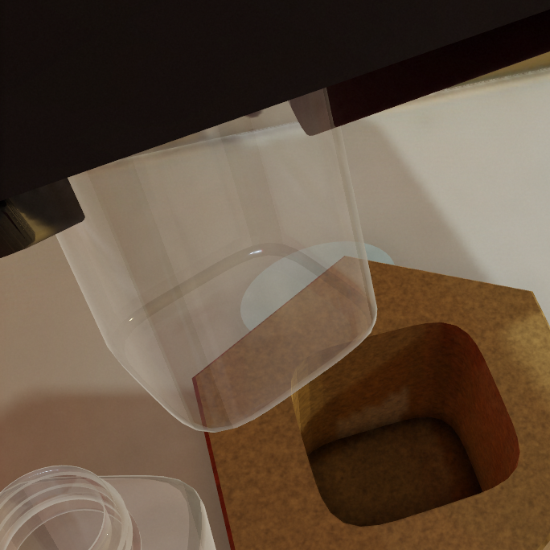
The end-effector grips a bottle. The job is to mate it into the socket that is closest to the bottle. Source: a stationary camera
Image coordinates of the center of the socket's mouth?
(404, 416)

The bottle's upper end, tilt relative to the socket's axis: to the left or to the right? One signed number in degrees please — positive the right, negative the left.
-9.2

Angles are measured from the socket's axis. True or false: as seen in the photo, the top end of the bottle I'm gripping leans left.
True

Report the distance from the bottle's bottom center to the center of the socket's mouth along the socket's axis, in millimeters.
19.1

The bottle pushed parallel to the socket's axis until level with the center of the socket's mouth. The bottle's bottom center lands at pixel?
(257, 410)

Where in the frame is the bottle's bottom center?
(247, 337)

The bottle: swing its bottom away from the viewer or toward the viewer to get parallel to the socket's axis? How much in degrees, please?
12.4° away

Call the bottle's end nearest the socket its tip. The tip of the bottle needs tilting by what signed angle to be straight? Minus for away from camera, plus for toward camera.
-12.4°

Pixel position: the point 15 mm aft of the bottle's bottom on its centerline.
(218, 250)

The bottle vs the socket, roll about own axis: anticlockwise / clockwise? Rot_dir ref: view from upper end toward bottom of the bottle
Anticlockwise

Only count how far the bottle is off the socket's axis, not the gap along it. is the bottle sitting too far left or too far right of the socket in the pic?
too far left

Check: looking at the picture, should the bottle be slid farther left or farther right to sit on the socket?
Farther right
